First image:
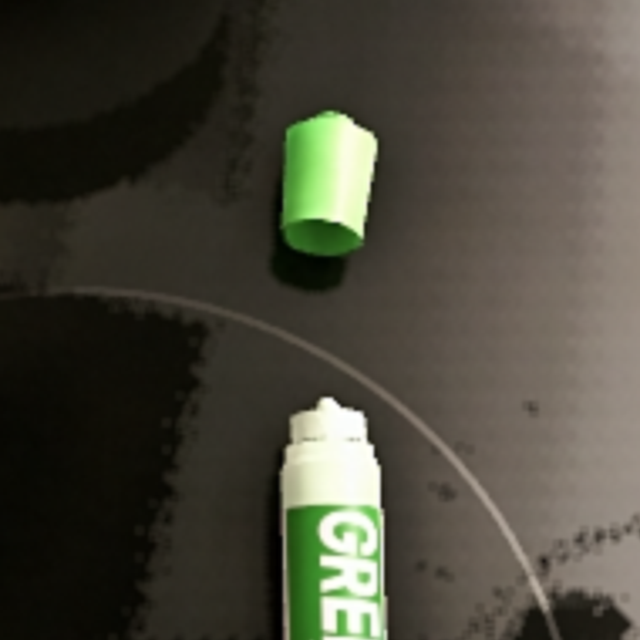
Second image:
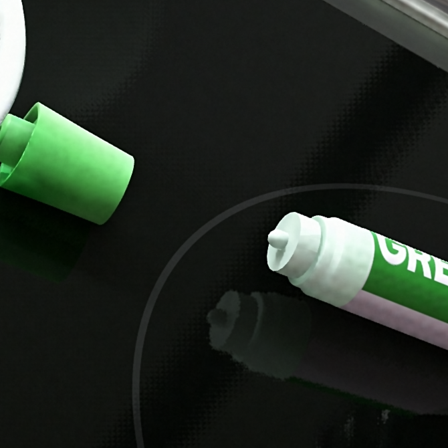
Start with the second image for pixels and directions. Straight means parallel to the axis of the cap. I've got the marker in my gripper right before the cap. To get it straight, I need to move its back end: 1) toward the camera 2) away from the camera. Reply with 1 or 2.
1
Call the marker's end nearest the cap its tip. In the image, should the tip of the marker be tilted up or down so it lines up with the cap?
up
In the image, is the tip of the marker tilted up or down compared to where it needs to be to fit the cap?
down
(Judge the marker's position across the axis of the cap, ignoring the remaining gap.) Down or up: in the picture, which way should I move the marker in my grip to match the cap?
down
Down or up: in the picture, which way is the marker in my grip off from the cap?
up
